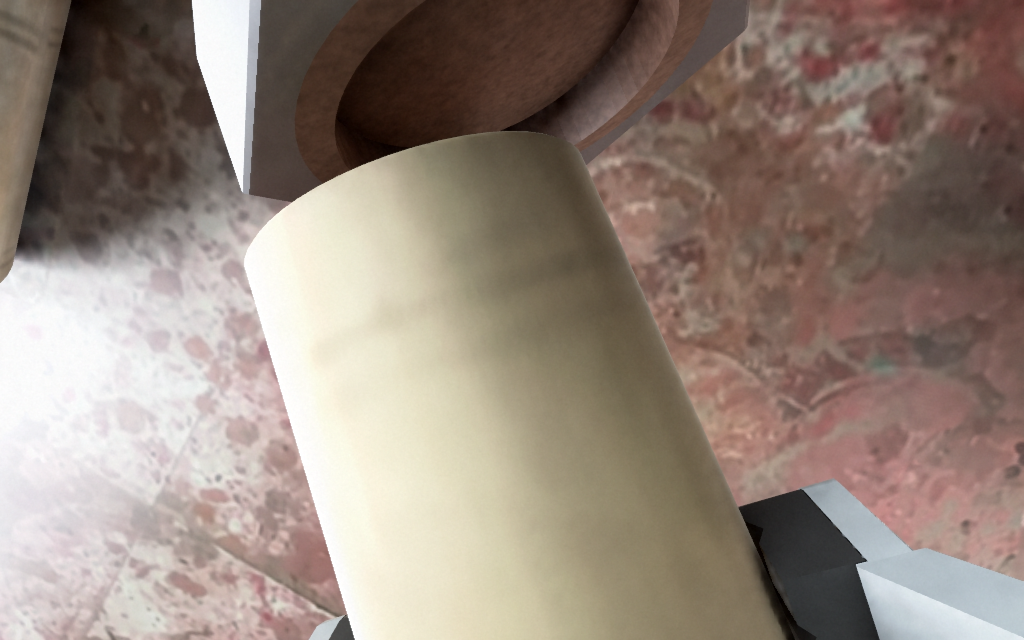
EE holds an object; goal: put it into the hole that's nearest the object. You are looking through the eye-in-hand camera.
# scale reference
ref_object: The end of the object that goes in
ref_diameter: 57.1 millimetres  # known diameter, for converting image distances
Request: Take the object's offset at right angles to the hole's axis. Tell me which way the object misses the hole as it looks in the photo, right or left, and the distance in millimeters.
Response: Left, 20.5 millimeters

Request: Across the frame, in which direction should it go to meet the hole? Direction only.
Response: right

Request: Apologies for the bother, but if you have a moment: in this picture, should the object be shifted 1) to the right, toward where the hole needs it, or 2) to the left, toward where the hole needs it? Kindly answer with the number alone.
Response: 1

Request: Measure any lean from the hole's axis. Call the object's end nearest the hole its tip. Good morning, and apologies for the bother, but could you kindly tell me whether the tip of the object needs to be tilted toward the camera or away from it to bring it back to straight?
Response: Away

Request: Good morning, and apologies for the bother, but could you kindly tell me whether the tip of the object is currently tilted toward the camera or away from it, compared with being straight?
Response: Toward
